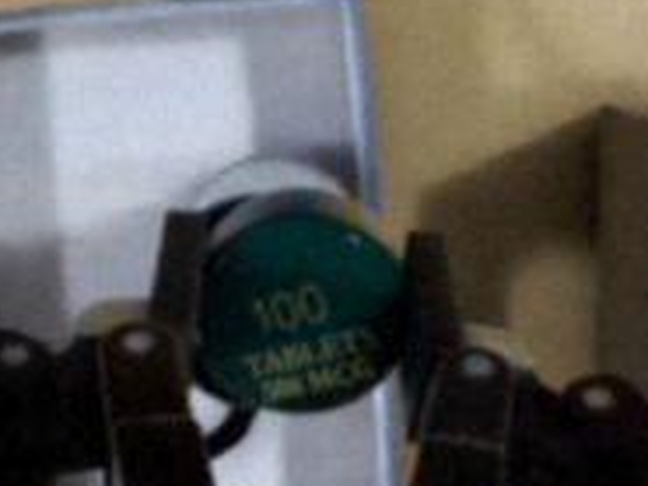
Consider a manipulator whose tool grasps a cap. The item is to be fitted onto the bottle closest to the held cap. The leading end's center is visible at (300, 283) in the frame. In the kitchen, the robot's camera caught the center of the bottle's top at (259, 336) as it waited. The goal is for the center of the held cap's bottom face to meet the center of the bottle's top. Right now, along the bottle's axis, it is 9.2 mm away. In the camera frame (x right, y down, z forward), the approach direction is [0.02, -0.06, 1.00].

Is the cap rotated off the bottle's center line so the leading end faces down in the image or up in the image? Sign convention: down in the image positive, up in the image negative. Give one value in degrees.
-10

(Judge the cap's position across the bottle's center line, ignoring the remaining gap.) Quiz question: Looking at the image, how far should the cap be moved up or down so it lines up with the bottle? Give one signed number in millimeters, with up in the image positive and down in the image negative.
-13.2 mm

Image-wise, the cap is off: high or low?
High
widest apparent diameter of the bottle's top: 154 px
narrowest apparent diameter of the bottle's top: 146 px
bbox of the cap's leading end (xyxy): [197, 185, 403, 374]
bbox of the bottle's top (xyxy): [182, 261, 336, 408]
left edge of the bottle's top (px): (181, 335)
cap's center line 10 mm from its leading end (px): (300, 304)
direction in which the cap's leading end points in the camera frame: [0.01, -0.23, 0.97]
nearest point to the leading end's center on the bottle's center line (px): (257, 348)
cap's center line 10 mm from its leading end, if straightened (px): (300, 295)
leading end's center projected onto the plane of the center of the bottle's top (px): (301, 272)
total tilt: 10 degrees
